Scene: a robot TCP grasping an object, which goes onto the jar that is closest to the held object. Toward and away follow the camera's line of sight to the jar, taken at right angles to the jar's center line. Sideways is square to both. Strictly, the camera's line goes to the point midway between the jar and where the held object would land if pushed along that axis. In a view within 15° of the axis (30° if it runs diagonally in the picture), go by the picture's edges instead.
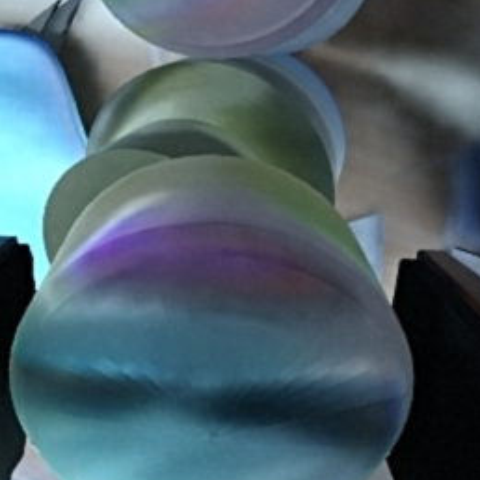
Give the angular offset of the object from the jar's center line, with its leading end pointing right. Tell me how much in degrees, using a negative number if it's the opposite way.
-13
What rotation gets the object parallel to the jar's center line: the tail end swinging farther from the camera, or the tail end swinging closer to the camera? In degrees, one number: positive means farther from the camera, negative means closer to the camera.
+9
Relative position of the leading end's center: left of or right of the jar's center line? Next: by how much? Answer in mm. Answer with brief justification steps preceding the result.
Leading end at [212, 319], jar at [143, 261]
Gap along the axis ≈ 7.3 mm
Pushed straight on, it lands at [225, 293]
Its miss has a component of 85.7 px right
Scale that way ≈ 6.32 px/mm
Offset = 85.7 / 6.32 = 13.6 mm
=> Right, 13.6 mm
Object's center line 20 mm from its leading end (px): [209, 418]
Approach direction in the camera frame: [0.34, -0.42, 0.84]
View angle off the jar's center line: 38°
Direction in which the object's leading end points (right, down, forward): [0.08, -0.41, 0.91]
